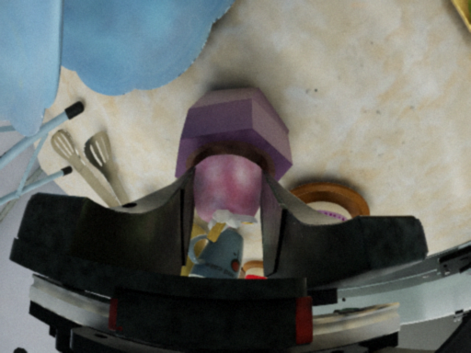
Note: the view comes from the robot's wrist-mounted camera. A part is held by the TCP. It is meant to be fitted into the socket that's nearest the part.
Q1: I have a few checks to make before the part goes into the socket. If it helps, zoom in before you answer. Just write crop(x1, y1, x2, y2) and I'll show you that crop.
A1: crop(160, 110, 310, 260)
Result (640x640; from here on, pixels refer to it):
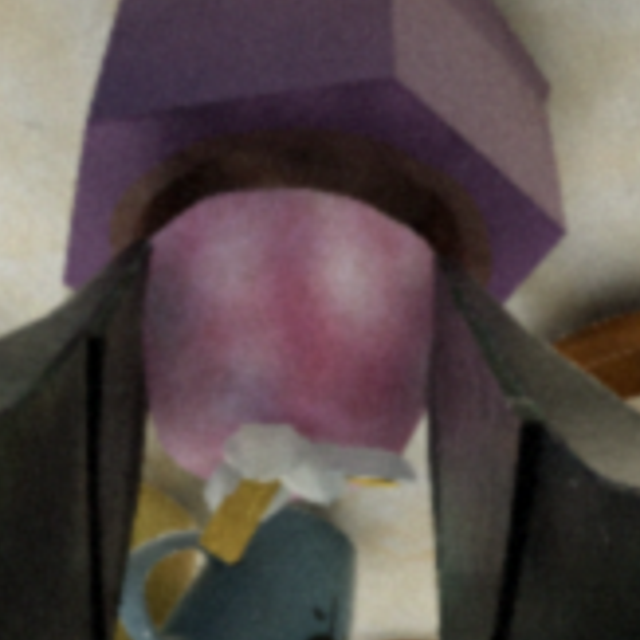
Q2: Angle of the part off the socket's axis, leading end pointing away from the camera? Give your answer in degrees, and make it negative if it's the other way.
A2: 3
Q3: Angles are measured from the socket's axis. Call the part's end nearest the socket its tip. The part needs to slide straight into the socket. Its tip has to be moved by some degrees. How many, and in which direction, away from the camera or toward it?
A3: 3 degrees, toward the camera.
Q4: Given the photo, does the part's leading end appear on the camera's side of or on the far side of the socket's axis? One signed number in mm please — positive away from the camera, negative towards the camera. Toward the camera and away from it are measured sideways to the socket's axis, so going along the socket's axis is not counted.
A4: 0
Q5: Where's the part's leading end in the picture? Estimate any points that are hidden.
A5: (291, 288)
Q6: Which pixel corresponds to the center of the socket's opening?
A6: (299, 261)
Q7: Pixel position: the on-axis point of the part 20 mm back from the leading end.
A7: (284, 387)
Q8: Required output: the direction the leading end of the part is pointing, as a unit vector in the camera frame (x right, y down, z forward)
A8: [0.04, -0.80, 0.60]
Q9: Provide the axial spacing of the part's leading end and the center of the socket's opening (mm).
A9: 6
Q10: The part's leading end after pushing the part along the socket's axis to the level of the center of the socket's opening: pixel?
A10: (293, 260)
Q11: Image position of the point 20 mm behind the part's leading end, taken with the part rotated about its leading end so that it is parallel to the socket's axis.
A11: (285, 390)
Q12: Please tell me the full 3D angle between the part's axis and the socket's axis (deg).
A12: 3
